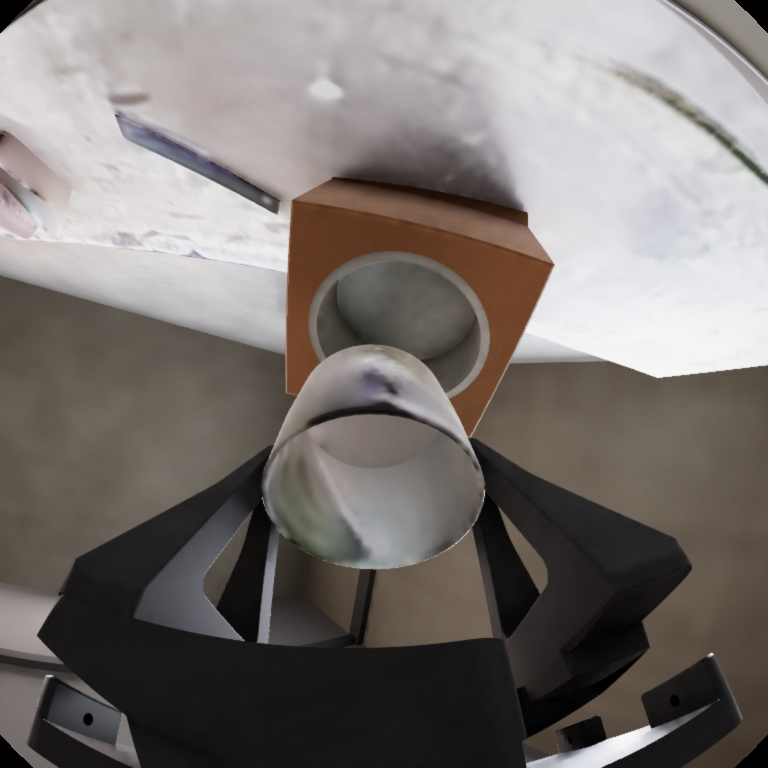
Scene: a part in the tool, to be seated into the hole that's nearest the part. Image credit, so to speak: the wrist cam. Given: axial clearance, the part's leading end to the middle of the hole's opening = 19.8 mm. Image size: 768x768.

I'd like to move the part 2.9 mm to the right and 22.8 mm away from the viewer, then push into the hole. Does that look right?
No. That move goes the wrong way. Tilt the part's rear end 8.0 deg to the left and 15.7 deg away from the viewer, pivoting on its leading end. Move the part 2.9 mm to the right and 22.8 mm toward the viewer. Then push it straight in.
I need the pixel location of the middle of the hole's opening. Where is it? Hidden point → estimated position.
(397,339)
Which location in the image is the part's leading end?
(372,411)
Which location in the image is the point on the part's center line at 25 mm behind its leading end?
(373,449)
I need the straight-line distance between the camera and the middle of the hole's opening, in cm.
14.4 cm
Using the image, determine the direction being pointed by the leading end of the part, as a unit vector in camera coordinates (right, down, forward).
[-0.03, -0.45, 0.89]
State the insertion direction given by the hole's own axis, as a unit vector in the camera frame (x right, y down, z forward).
[0.16, -0.65, 0.75]
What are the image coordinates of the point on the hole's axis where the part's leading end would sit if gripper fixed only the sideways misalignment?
(390,370)
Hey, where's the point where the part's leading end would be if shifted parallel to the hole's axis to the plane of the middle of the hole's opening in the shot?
(380,379)
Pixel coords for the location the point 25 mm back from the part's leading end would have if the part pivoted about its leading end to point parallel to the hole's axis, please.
(360,460)
